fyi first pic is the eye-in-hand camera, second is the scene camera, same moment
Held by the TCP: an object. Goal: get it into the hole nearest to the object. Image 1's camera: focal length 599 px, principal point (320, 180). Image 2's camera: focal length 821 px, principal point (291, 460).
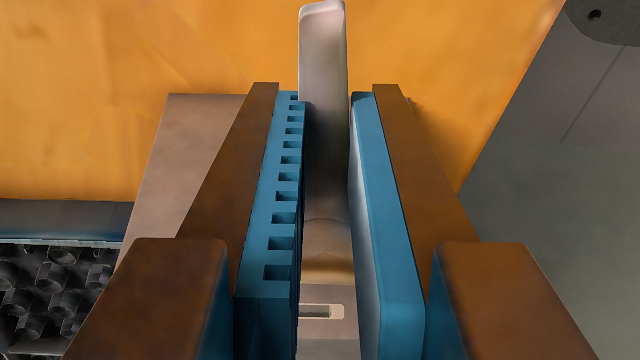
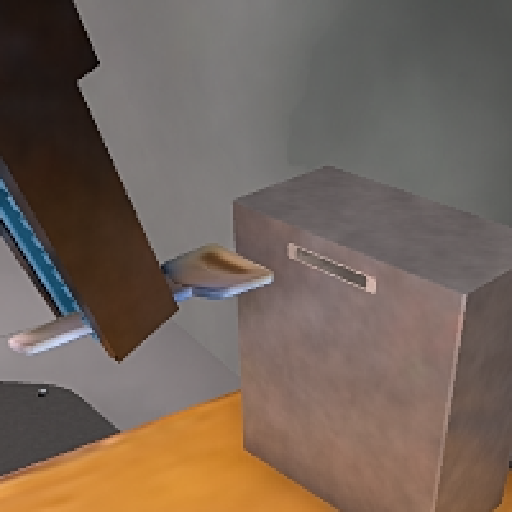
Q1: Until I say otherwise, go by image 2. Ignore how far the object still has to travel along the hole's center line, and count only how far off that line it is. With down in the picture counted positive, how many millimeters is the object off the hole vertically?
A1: -9.6 mm
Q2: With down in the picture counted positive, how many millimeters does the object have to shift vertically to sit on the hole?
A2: 9.6 mm
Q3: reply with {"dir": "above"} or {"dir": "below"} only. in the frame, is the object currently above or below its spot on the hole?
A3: {"dir": "above"}
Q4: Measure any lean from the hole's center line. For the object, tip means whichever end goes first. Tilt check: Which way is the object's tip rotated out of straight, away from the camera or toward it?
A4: The tip is rotated 2° away from the camera.
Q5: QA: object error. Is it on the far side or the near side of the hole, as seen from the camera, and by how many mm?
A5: Far side, 5.6 mm
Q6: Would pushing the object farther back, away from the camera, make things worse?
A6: Yes
